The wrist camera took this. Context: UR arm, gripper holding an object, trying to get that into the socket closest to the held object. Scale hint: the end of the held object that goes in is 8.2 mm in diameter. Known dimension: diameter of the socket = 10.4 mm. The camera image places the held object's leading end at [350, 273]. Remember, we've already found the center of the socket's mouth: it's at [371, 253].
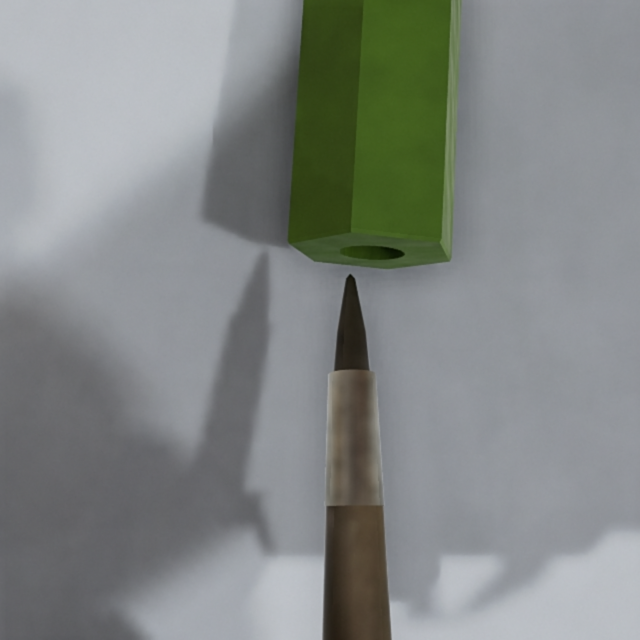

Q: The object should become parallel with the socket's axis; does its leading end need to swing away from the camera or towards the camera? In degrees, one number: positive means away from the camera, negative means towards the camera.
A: -9

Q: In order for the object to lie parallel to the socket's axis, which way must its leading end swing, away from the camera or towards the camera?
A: Towards

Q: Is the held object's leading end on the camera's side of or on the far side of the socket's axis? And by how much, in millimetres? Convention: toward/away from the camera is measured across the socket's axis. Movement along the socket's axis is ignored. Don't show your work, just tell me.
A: Far side, 4 mm

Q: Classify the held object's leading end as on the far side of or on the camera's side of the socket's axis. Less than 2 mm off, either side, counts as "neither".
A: Far side

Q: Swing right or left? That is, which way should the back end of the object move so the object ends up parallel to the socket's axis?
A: Left

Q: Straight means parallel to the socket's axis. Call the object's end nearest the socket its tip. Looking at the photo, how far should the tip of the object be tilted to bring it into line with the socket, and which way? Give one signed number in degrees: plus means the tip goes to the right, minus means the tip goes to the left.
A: 4°
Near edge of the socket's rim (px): [372, 245]
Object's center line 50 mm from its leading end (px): [356, 600]
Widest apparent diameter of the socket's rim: 66 px
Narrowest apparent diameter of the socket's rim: 14 px
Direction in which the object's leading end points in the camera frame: [-0.01, -0.96, 0.27]
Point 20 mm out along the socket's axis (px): [365, 379]
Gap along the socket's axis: 3 mm
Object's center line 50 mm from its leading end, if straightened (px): [332, 589]
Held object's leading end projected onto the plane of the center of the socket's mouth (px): [351, 256]
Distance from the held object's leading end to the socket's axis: 5 mm
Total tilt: 10 degrees
